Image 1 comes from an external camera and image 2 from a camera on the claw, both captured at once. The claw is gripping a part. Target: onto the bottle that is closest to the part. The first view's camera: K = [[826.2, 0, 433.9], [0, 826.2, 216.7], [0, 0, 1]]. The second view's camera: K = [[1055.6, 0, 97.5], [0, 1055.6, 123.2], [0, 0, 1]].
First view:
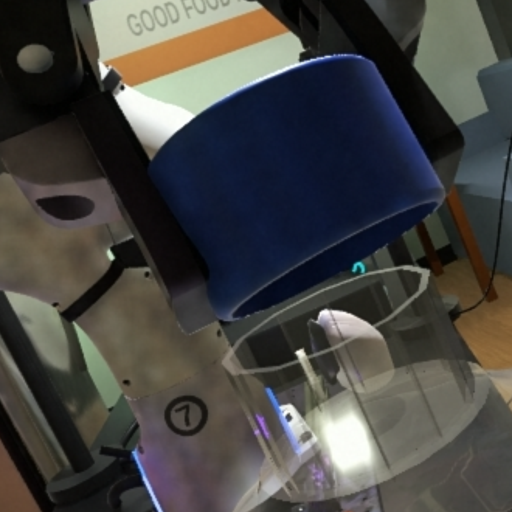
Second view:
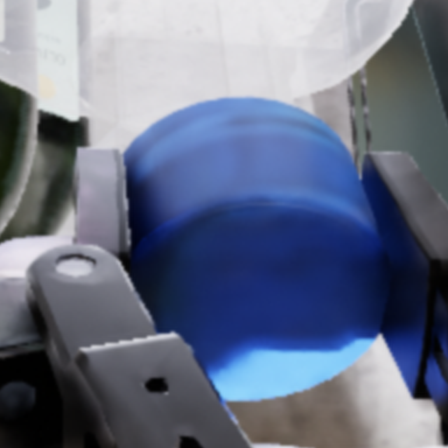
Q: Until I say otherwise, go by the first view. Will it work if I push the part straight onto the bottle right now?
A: Not yet. Tilt the part's tail end 5 degrees to the right and 19 degrees nearer to the camera, pivoting on its leading end. Shift the part 5.1 mm to the left and 1.9 mm nearer to the camera. Then slide it straight on.
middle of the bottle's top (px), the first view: [327, 315]
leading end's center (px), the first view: [337, 260]
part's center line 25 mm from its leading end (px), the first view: [265, 130]
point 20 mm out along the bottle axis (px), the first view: [277, 203]
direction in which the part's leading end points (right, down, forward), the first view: [0.49, 0.86, -0.10]
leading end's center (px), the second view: [230, 196]
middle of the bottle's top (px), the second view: [194, 163]
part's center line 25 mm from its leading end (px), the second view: [250, 303]
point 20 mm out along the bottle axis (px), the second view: [204, 267]
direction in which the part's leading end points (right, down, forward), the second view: [-0.02, -0.58, 0.82]
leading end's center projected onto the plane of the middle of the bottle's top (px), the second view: [226, 160]
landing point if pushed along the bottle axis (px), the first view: [355, 299]
